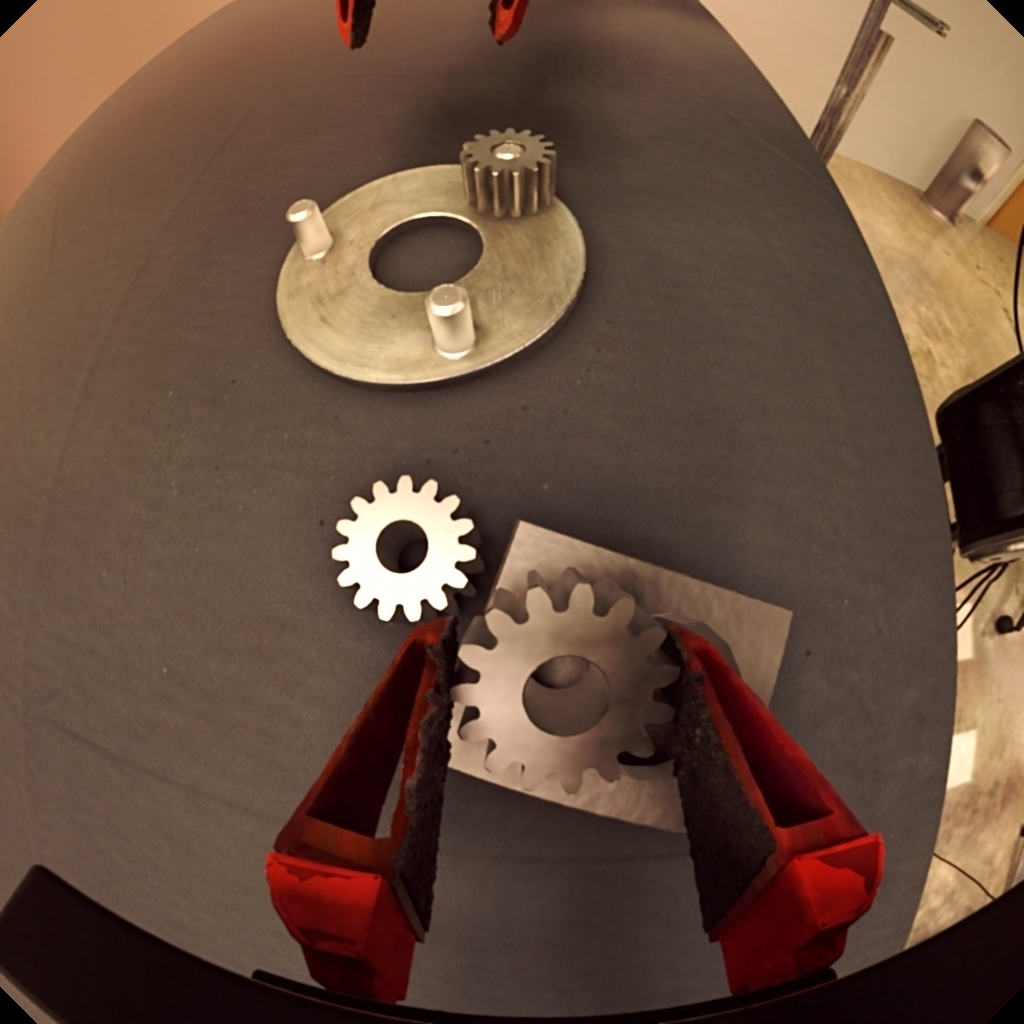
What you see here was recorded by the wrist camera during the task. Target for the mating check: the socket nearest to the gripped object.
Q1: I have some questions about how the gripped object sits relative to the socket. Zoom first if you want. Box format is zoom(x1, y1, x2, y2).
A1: zoom(250, 310, 880, 940)
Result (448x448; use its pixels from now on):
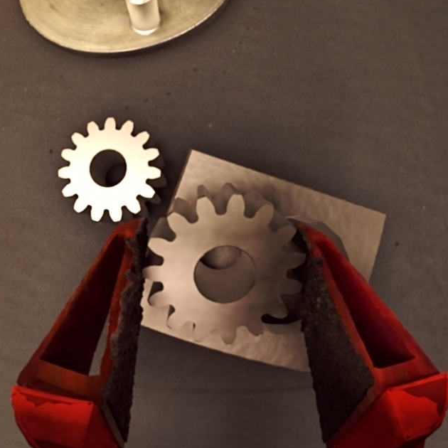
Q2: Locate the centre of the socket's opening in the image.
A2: [294, 276]
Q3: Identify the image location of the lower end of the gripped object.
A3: [219, 247]
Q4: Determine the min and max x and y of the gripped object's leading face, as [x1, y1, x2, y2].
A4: [153, 182, 282, 305]
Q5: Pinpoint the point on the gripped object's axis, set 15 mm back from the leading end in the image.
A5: [222, 262]
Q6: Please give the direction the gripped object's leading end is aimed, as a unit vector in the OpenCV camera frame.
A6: [0.03, 0.01, 1.00]
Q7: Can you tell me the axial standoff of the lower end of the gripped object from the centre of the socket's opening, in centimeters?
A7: 0.69
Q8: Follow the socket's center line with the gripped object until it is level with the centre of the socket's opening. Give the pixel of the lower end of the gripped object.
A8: [217, 246]
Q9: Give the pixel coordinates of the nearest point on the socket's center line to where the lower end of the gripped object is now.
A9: [300, 278]
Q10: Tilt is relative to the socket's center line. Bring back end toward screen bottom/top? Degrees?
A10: Toward screen top, 14°
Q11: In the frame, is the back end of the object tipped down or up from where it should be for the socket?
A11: down
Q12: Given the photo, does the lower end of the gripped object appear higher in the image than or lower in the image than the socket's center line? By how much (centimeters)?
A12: 1.17 cm higher
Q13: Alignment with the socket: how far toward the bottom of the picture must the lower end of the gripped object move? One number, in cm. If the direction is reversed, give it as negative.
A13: 1.17
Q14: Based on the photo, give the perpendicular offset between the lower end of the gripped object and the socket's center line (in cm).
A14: 2.95
